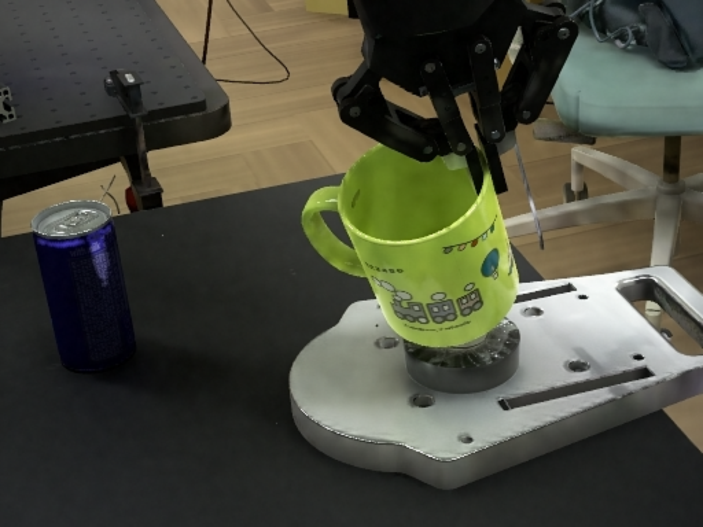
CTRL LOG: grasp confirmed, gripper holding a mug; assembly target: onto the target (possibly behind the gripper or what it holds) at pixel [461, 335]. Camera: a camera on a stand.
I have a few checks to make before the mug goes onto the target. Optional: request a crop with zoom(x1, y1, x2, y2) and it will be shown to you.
zoom(240, 100, 580, 440)
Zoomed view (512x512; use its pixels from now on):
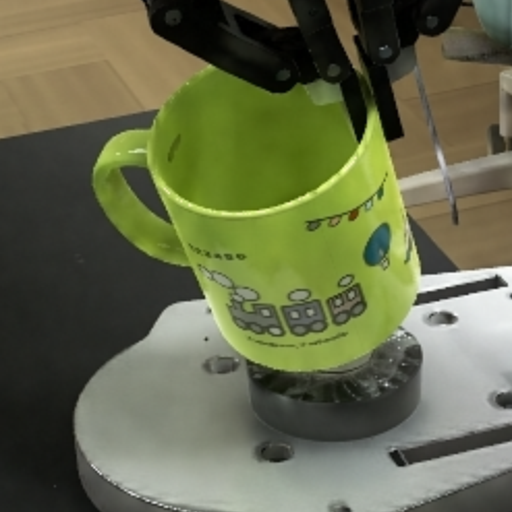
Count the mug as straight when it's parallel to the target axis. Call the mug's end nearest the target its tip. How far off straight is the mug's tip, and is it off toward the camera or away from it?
21°, away from the camera
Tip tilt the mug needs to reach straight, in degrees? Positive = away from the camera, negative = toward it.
-21°
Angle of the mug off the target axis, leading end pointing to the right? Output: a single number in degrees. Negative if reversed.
11
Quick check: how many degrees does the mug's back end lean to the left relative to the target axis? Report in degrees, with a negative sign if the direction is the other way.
11
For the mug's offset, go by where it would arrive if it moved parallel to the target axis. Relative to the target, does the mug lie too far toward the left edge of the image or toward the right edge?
It lies too far toward the left edge.
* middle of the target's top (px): (333, 353)
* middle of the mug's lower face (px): (316, 288)
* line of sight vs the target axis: 58°
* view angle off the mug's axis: 41°
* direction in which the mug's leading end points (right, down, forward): [0.28, 0.63, 0.72]
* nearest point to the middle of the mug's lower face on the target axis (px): (331, 291)
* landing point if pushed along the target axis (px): (319, 351)
